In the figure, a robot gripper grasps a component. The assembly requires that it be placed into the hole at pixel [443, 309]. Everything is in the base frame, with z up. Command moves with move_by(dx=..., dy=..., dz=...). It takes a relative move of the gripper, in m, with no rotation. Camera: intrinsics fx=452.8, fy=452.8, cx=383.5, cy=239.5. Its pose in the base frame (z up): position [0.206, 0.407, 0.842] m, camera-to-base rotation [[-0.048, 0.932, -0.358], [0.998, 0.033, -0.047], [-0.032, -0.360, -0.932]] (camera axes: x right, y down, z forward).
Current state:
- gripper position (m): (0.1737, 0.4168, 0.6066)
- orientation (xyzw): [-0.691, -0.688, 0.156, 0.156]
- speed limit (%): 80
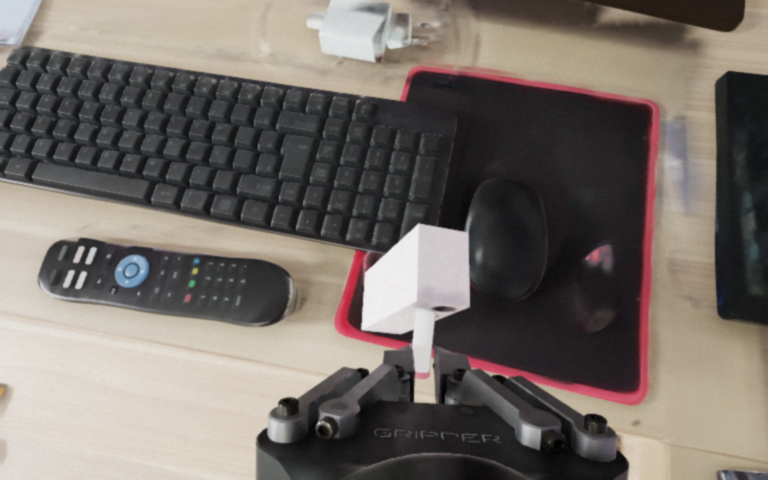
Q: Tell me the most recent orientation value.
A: [-0.691, -0.688, 0.156, 0.156]
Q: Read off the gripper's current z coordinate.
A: 0.6066
